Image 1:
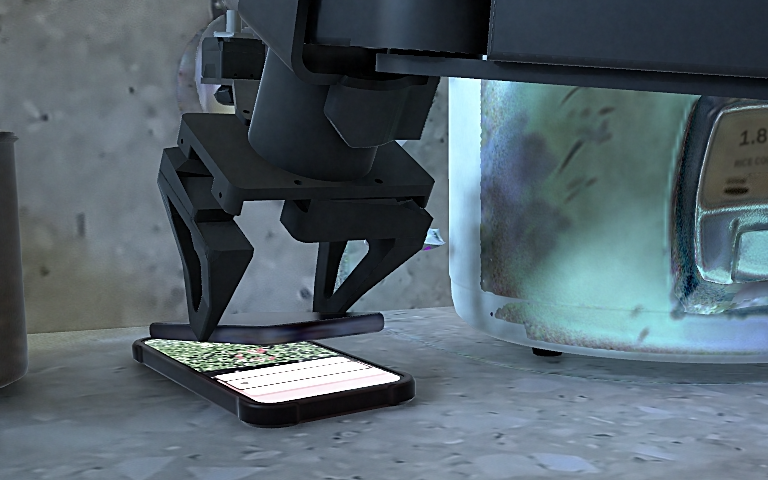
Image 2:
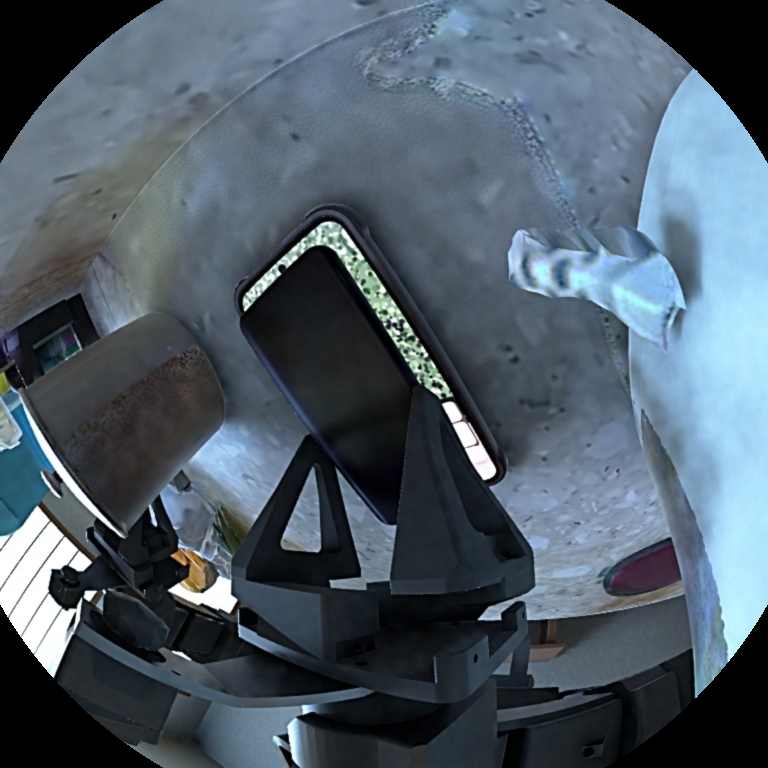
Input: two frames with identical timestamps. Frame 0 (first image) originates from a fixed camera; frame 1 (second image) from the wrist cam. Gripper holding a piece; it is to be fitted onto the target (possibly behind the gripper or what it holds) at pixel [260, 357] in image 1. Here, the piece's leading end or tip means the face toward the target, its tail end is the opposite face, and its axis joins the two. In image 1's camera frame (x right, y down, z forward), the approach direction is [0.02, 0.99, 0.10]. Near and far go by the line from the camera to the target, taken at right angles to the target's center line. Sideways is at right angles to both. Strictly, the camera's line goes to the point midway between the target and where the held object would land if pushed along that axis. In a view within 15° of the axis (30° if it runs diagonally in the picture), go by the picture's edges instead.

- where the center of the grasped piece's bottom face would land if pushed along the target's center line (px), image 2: (370, 393)
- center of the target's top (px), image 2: (371, 393)
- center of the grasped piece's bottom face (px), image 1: (258, 335)
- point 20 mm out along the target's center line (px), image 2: (357, 418)
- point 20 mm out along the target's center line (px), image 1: (259, 318)
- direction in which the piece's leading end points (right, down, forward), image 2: [0.34, -0.42, 0.84]
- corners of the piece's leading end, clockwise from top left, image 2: (245, 317), (328, 238), (488, 496), (388, 517)
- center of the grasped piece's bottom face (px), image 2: (363, 407)

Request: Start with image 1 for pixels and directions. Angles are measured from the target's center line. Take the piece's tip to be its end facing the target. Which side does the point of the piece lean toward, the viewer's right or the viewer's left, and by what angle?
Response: The viewer's right, 3°

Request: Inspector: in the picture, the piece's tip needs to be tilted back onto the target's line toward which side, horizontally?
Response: Left

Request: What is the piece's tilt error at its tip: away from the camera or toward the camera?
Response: The tip is off by 7° toward the camera.

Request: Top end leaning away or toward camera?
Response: away
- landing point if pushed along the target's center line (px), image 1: (259, 357)
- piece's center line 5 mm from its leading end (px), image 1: (258, 325)
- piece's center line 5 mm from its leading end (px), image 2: (359, 412)

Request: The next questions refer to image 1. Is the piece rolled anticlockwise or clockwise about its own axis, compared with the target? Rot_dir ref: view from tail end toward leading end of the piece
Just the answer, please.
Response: anticlockwise

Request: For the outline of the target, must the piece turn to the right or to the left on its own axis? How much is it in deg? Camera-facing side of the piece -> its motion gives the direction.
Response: left, 2°

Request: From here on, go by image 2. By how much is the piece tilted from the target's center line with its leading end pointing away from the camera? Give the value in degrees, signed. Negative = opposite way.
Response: 4

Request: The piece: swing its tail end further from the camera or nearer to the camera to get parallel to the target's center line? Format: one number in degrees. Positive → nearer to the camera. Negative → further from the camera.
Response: -4

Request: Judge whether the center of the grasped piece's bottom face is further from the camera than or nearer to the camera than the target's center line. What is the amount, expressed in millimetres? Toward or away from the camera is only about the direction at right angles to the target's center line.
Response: further, 1 mm

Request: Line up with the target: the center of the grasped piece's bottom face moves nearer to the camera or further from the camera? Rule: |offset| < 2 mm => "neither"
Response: neither
